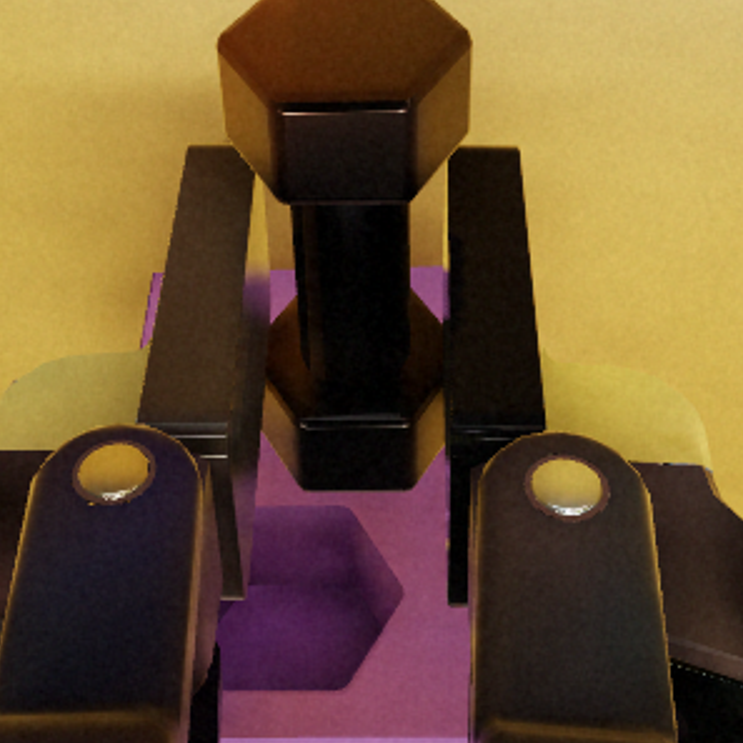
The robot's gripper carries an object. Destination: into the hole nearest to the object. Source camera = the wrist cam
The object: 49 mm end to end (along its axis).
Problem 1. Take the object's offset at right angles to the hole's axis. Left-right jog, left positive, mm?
9.5 mm
